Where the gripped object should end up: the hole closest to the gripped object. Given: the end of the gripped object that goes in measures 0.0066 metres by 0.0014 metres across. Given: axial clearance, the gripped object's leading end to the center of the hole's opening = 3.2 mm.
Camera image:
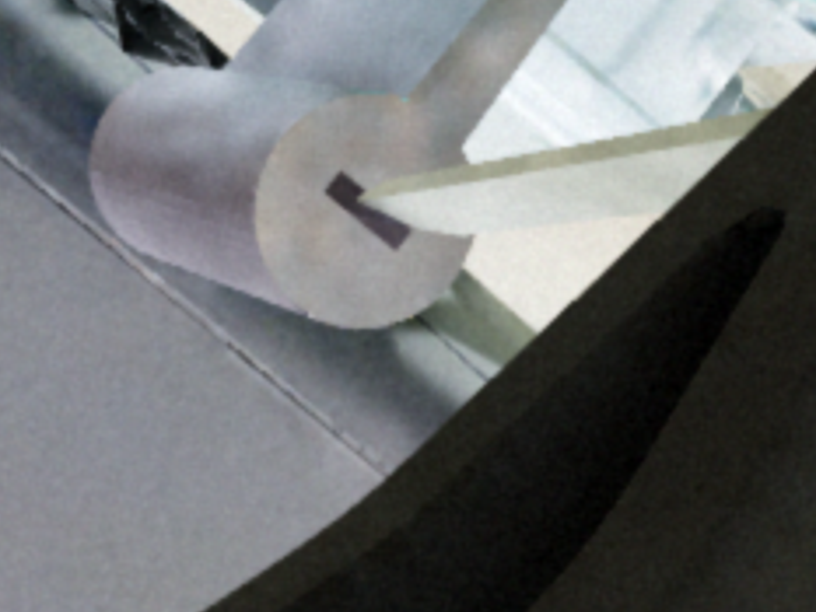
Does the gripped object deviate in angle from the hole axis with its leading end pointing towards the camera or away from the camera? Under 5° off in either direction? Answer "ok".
ok
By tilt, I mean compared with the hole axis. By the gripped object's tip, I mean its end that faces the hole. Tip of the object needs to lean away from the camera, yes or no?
No
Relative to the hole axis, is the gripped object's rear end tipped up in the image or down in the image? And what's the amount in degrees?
7.0° up
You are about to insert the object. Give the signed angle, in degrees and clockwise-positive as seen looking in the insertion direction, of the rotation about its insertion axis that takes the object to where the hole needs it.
+14.4°
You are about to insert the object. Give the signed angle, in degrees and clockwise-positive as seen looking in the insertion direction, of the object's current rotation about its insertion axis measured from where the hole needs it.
-14.4°
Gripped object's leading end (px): (389, 213)
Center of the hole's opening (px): (368, 211)
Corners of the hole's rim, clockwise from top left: (340, 169), (412, 230), (395, 252), (323, 192)
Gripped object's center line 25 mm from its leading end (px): (510, 194)
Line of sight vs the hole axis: 20.1°
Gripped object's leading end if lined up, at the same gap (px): (383, 215)
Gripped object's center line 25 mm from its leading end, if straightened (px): (522, 247)
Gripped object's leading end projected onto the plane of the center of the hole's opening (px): (374, 209)
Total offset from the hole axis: 0.5 mm
